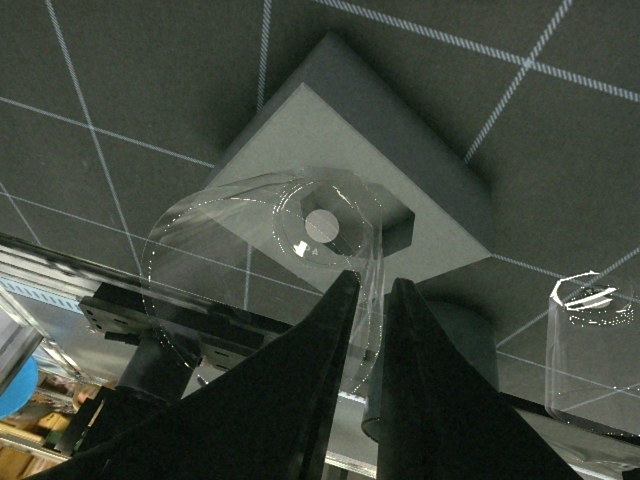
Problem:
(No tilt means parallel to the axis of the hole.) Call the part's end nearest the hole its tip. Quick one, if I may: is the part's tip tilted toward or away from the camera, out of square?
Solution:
Away
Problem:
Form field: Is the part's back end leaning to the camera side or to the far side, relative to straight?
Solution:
The back end leans 28° to the camera side.
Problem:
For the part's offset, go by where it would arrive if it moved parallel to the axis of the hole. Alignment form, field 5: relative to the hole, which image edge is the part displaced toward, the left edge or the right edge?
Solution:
Left edge
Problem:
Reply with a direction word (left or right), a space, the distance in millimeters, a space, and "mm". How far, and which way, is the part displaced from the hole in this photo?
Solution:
left 12.6 mm
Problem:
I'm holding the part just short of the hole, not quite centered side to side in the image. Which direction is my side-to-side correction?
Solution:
Rightward.
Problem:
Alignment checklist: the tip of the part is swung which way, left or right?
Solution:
right
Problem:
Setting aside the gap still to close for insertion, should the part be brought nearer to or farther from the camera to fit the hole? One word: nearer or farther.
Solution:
farther
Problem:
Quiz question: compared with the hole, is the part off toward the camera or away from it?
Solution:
Toward it
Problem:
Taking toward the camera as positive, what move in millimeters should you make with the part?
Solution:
-14.3 mm
